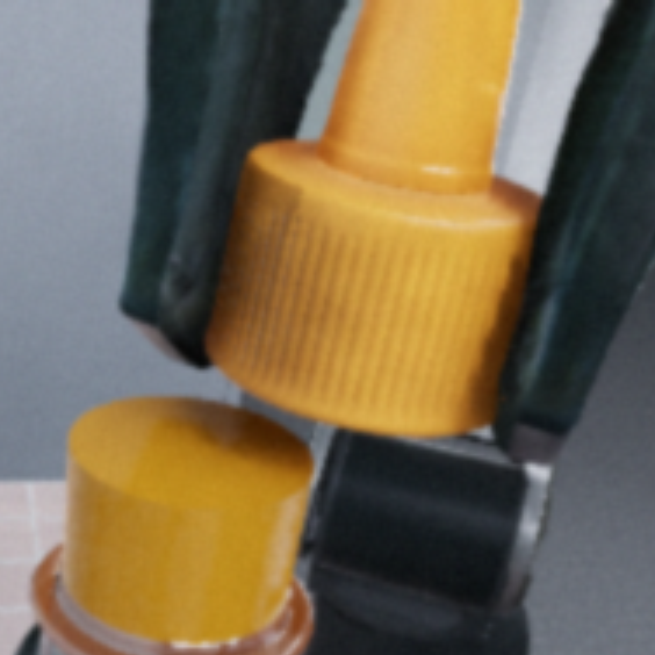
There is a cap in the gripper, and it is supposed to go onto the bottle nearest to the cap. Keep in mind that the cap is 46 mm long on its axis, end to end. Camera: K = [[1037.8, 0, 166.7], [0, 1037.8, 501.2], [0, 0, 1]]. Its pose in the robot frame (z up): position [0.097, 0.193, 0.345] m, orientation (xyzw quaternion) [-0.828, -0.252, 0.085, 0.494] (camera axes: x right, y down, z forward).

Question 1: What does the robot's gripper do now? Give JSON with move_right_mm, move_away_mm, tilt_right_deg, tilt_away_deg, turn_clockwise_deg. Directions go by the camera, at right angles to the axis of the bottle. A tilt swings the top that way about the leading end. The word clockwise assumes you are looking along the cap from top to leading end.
{"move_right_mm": -15.1, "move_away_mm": -7.6, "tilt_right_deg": -2, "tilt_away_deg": 0, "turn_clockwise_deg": 0}

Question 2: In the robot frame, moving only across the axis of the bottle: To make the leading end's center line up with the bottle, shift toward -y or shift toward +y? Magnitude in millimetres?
-y, 12.5 mm

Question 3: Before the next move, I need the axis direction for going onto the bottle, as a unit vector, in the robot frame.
[0.00, 0.00, -1.00]

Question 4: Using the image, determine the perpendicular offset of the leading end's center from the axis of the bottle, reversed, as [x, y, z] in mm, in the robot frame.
[-11.3, -12.5, 0.0]

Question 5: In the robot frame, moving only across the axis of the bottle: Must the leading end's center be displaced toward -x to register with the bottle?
yes

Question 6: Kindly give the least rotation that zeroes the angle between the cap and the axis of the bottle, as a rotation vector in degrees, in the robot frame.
[1, -2, 0]
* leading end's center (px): (353, 369)
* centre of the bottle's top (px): (191, 446)
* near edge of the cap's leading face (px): (353, 432)
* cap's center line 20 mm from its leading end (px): (402, 174)
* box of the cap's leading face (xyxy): [203, 313, 506, 439]
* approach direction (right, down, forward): [-0.11, 0.86, 0.50]

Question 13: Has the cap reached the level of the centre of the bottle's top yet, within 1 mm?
no
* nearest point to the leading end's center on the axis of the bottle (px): (201, 372)
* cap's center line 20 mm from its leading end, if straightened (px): (395, 173)
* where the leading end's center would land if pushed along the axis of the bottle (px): (338, 439)
